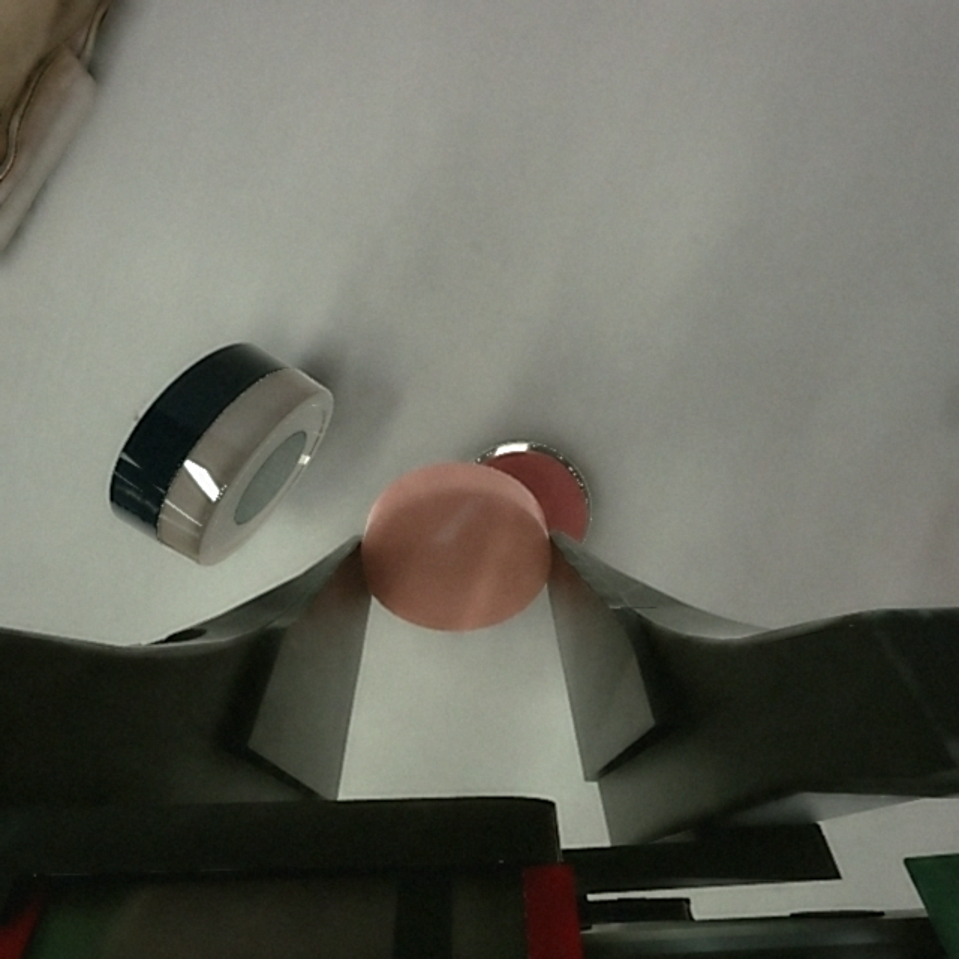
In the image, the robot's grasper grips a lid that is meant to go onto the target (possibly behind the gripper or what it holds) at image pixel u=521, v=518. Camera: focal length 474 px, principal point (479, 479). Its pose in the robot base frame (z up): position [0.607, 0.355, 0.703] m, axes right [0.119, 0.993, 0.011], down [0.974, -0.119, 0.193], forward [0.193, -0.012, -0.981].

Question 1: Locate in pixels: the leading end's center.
(456, 539)
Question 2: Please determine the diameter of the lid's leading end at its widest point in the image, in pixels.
180 px
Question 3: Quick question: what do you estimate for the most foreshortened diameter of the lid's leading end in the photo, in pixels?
140 px
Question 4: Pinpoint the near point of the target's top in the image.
(514, 452)
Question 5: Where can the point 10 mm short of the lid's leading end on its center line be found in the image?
(456, 561)
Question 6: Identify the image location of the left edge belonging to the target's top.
(455, 526)
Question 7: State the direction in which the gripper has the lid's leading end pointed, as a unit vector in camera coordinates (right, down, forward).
[-0.03, -0.53, 0.85]
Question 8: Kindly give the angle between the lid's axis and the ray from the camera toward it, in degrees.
39°
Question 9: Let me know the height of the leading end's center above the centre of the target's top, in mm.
26.1 mm
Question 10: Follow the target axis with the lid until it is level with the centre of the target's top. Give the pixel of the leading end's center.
(459, 516)
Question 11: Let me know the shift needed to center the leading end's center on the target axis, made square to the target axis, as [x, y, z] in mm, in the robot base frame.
[3.3, 22.5, 0.0]
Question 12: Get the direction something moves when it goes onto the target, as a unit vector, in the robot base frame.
[0.00, 0.00, -1.00]
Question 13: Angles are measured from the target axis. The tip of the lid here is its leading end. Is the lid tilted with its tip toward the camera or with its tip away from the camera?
It's tilted 21° with its tip toward the camera.
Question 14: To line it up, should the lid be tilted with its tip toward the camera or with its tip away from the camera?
Tilt it 21° with its tip away from the camera.
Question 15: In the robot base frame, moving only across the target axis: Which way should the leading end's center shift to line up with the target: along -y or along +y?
+y
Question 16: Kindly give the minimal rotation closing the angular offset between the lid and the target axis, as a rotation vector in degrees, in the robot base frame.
[-1, -21, 0]
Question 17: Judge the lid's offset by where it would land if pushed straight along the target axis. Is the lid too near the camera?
Yes
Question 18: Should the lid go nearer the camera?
No
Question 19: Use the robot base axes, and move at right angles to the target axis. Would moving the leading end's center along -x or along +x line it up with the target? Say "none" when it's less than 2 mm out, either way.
+x
